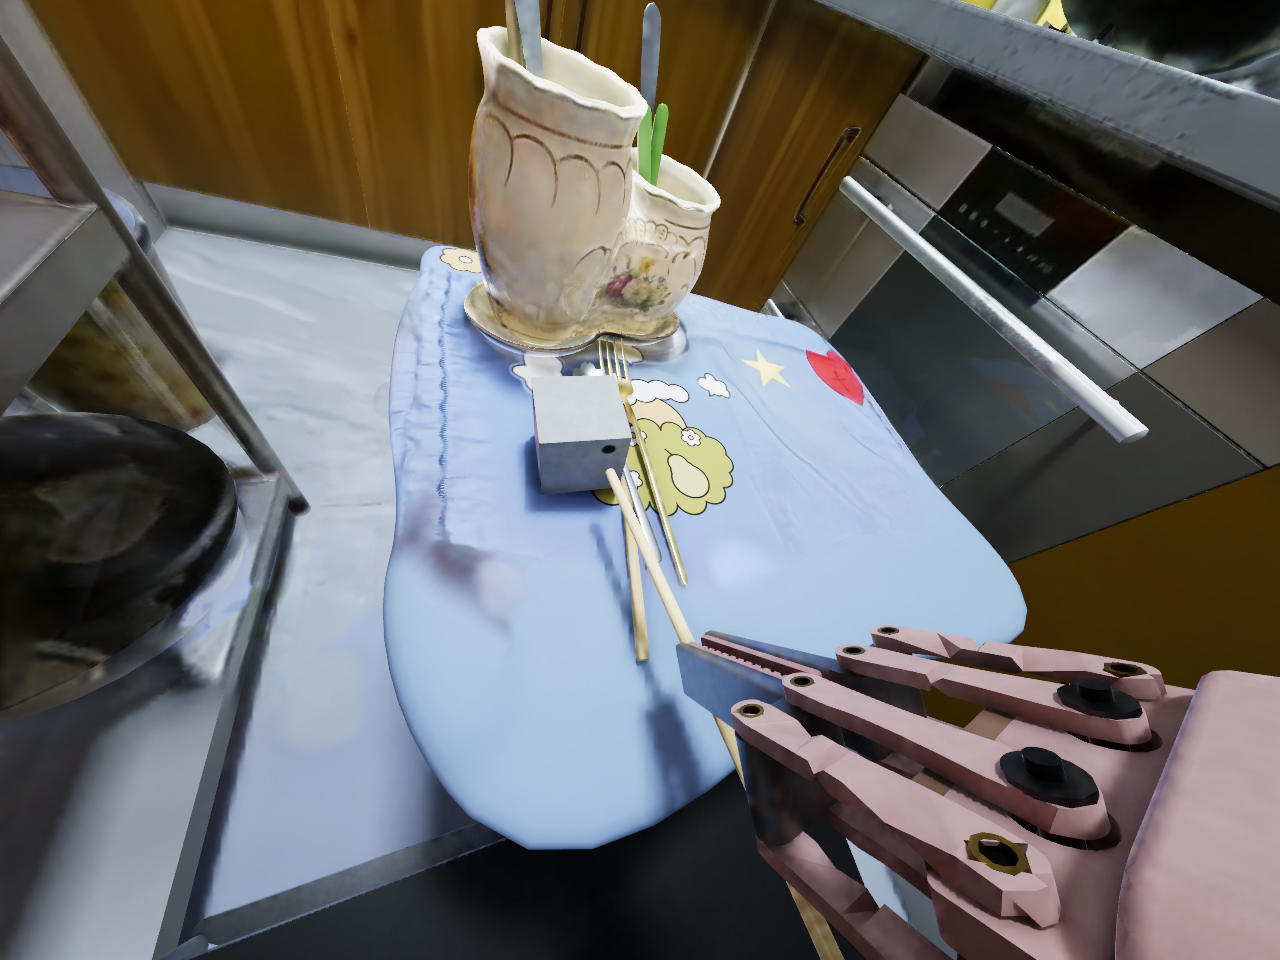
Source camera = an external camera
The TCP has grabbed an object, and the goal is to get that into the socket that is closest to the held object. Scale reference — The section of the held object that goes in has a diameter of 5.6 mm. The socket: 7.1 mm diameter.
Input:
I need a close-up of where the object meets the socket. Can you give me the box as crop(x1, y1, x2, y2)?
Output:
crop(550, 420, 650, 520)
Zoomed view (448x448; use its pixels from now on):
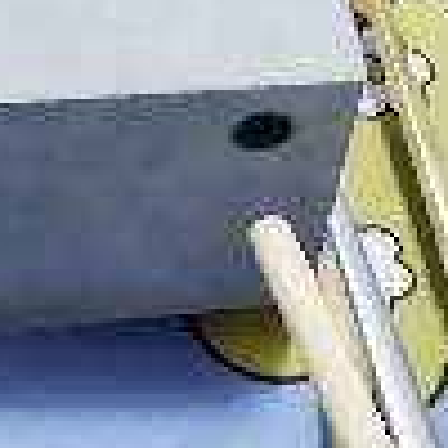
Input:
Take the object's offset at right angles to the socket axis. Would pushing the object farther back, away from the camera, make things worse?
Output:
Yes
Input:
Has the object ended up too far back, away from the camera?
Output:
Yes
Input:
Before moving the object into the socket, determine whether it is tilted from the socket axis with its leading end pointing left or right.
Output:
left
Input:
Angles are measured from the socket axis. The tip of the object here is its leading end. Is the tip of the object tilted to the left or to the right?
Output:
The tip is tilted to the left.
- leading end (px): (265, 227)
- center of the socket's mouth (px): (262, 131)
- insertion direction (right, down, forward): [-0.23, -0.83, 0.51]
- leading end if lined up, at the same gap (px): (278, 198)
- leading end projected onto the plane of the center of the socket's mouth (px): (250, 161)
